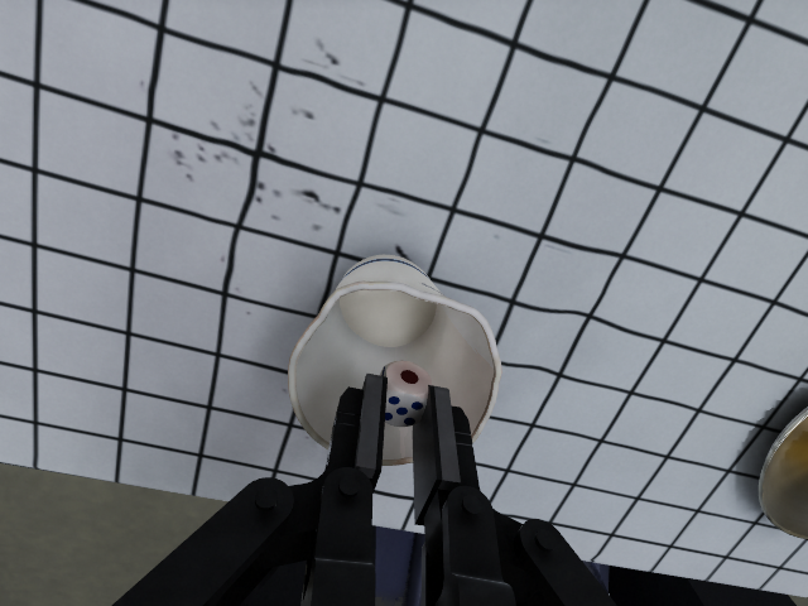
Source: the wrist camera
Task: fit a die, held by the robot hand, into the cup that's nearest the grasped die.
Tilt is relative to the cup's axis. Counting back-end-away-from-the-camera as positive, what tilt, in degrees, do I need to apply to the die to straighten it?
-10 degrees

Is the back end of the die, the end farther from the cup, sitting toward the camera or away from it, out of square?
Away from it

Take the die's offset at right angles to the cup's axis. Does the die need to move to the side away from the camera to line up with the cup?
Yes

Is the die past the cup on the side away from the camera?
No

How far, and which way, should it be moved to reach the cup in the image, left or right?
1.2 mm left

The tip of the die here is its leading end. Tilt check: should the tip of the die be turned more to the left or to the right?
left
